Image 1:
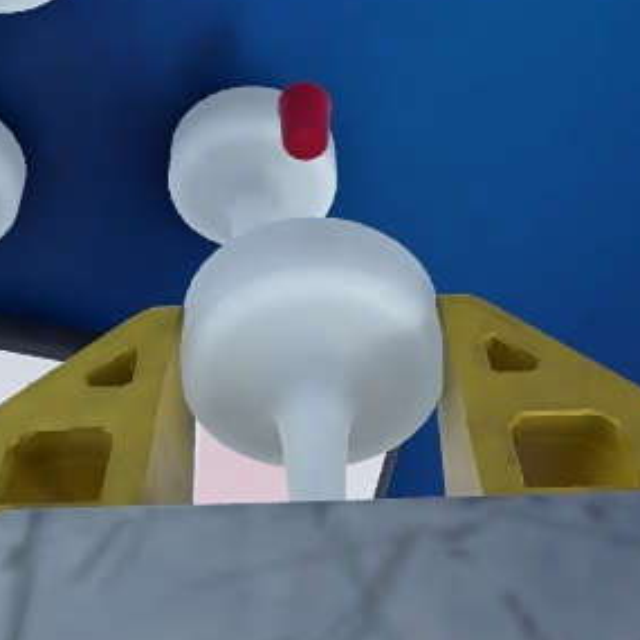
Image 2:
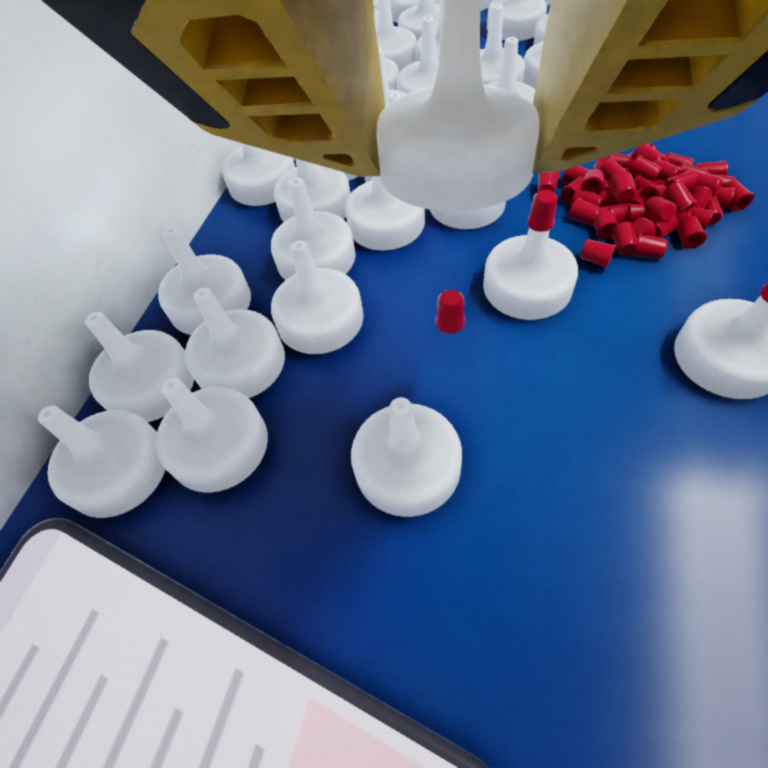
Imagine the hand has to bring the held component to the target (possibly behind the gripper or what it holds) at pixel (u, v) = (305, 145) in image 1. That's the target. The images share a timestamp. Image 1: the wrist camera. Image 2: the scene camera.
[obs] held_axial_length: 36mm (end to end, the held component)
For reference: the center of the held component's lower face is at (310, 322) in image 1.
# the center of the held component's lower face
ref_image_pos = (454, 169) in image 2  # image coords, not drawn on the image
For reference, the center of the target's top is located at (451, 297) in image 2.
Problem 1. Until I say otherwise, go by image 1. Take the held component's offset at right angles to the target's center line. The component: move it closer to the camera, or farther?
Farther
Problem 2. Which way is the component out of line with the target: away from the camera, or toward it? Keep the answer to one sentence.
It is out of line toward the camera.
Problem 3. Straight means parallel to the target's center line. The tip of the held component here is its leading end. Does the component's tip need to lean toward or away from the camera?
It needs to lean toward the camera.
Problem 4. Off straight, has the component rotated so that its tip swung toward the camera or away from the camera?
Away from the camera
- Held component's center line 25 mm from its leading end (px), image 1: (315, 467)
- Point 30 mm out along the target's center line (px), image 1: (309, 286)
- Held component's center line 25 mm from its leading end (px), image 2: (460, 31)
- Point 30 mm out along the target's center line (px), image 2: (453, 205)
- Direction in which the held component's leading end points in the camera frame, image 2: [0.07, 0.65, 0.76]
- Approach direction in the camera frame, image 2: [0.09, 0.54, 0.84]
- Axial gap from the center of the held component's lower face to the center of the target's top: 37.9 mm
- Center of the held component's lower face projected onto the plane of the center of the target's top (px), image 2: (451, 293)
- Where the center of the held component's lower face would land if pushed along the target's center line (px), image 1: (304, 137)
